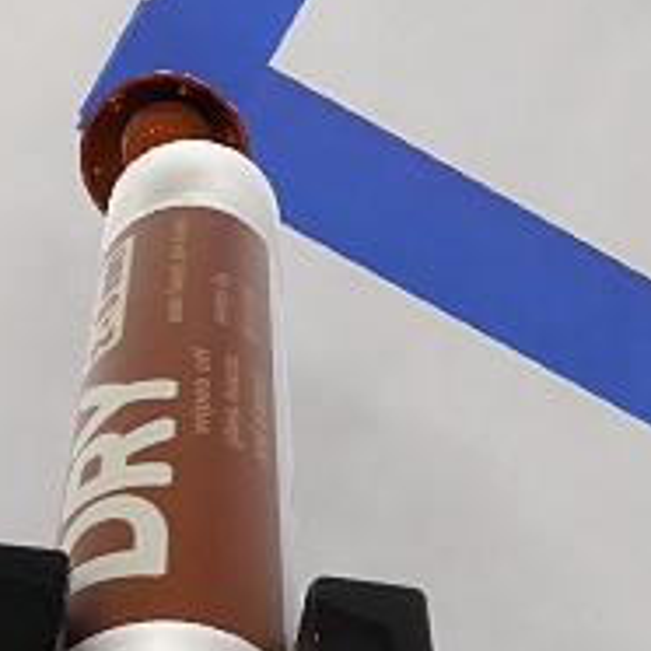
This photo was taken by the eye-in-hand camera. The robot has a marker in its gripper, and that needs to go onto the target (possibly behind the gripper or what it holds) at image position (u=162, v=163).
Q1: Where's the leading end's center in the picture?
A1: [193, 219]
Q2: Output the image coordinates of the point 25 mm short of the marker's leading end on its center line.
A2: [187, 326]
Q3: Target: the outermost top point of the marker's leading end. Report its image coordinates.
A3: [192, 138]
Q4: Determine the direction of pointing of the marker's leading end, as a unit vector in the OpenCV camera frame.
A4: [-0.03, -0.43, 0.90]
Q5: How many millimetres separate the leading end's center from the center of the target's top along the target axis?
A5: Hard to tell from nearly end-on: probably 6 to 26 mm. A look from the side would settle it.
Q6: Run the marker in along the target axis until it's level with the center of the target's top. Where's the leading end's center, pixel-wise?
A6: [195, 203]
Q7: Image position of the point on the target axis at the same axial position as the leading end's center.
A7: [159, 177]
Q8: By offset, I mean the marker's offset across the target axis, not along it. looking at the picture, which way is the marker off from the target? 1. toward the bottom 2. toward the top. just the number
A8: 1
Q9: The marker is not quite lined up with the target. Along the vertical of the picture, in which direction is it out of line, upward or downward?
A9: Downward
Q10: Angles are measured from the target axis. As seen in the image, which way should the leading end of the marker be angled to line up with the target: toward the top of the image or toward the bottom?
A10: bottom
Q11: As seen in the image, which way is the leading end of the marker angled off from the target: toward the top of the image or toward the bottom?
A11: top
